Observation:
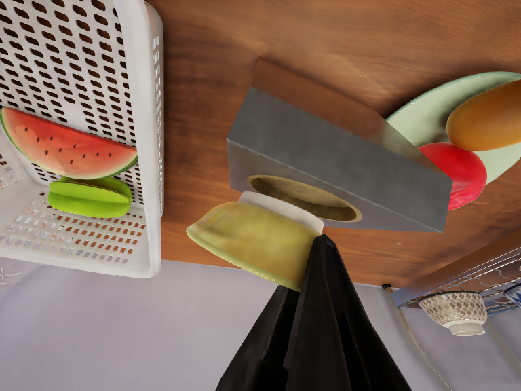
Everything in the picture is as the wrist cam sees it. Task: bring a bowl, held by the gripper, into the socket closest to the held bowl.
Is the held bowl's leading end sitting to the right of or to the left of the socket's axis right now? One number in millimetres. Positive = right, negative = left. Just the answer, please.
-11.5
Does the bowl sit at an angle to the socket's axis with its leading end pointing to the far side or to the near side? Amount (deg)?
near side, 1°
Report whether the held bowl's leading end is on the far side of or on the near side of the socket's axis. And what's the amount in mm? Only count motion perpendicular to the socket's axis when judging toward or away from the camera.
Can't tell exactly from this view: somewhere between 16.0 mm to the near side and 1.0 mm to the near side. I'd look again from closer, or from another side.
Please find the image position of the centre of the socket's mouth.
(299, 201)
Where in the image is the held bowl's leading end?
(281, 208)
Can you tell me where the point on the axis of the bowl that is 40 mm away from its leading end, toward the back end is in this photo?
(263, 256)
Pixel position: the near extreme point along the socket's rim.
(307, 186)
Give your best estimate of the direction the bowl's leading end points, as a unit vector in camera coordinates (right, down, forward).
[0.37, -0.91, 0.18]
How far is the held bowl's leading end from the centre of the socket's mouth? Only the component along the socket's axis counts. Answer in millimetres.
12.2 mm
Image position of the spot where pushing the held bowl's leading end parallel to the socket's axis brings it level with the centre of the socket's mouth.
(286, 195)
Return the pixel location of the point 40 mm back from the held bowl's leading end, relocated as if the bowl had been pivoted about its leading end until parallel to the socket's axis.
(263, 257)
